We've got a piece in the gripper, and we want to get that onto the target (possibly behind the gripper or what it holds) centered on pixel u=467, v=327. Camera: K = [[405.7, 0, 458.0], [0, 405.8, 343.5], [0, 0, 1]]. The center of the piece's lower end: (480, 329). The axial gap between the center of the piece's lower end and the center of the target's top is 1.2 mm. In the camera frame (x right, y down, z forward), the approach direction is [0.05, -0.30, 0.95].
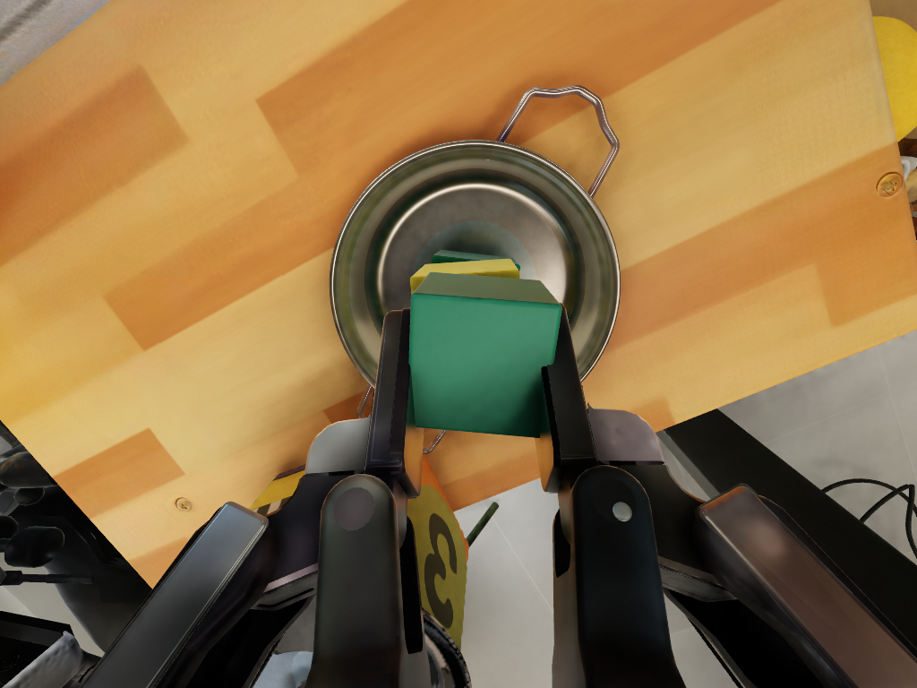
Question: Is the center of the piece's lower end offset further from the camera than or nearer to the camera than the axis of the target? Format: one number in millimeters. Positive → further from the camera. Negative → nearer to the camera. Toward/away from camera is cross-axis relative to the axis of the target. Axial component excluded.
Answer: 0
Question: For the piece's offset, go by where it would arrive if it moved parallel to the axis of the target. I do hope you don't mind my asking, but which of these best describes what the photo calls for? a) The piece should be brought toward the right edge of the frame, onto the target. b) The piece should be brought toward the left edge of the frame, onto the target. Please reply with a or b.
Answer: b
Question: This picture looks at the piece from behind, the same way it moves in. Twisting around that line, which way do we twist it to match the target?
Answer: Counterclockwise.
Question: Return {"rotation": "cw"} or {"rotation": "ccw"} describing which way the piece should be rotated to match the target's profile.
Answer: {"rotation": "ccw"}
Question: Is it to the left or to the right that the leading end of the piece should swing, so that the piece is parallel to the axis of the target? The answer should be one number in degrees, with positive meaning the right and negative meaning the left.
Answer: 0
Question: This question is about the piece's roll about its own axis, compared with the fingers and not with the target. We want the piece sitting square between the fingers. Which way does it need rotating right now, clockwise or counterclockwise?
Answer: It needs rotating counterclockwise, by 7°.
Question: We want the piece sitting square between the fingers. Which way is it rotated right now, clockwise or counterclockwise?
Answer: Right now it's rotated clockwise, by 7°.
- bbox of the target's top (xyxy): [408, 269, 523, 379]
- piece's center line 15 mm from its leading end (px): (480, 347)
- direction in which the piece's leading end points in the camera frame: [0.05, -0.31, 0.95]
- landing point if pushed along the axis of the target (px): (480, 328)
